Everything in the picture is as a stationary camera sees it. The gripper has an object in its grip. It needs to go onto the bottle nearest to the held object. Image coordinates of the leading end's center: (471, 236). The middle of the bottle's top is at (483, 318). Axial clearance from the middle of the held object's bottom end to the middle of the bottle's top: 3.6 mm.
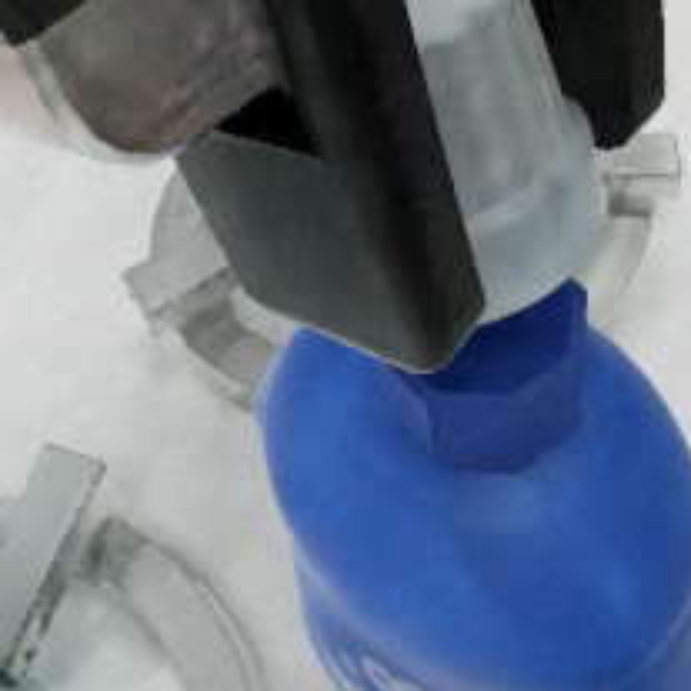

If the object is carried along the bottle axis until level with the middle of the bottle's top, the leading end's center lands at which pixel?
(472, 262)
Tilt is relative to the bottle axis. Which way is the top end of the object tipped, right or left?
It's tipped left.
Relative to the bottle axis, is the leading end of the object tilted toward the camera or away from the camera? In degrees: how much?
toward, 9°
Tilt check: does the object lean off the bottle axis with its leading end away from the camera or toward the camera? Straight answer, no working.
toward
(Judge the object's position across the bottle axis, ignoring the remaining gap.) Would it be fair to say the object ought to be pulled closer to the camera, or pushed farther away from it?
pulled
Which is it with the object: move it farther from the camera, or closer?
Move it closer to the camera, 6.5 mm.
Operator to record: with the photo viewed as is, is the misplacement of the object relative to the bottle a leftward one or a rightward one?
Leftward
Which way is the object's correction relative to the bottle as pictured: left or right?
Right
